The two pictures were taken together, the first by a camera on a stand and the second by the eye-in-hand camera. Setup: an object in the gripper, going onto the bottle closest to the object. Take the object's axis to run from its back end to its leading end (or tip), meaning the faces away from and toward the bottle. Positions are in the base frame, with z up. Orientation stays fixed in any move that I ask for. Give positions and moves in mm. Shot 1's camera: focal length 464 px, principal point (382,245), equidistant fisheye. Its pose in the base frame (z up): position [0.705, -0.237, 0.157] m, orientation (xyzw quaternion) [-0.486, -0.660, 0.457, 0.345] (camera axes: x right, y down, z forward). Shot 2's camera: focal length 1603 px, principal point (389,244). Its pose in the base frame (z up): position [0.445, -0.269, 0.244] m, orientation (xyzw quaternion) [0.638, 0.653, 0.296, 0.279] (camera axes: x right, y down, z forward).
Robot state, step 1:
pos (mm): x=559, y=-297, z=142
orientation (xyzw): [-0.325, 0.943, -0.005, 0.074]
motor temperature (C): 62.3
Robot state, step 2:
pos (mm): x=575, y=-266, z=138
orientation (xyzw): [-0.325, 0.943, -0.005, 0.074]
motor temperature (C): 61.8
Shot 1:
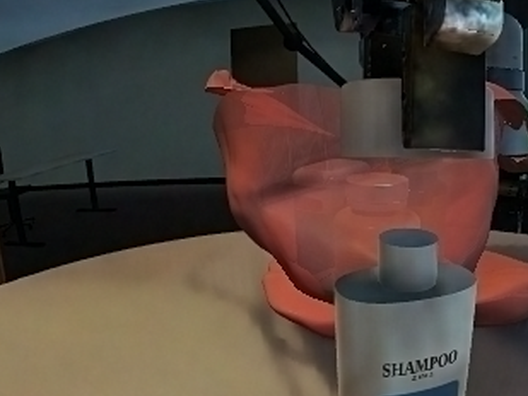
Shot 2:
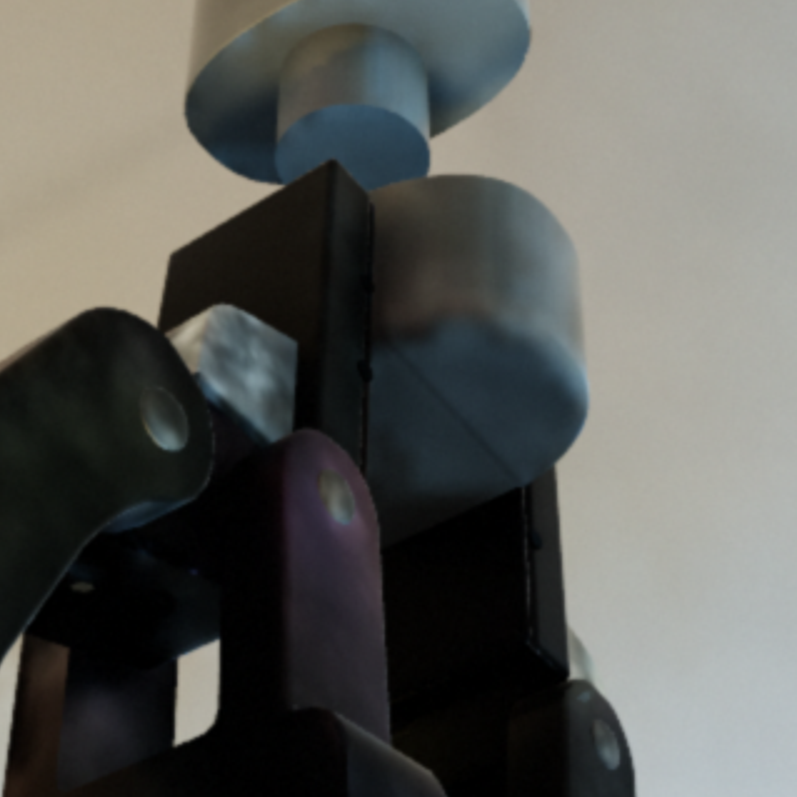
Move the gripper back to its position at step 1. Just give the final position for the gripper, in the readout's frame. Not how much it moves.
x=559, y=-297, z=142
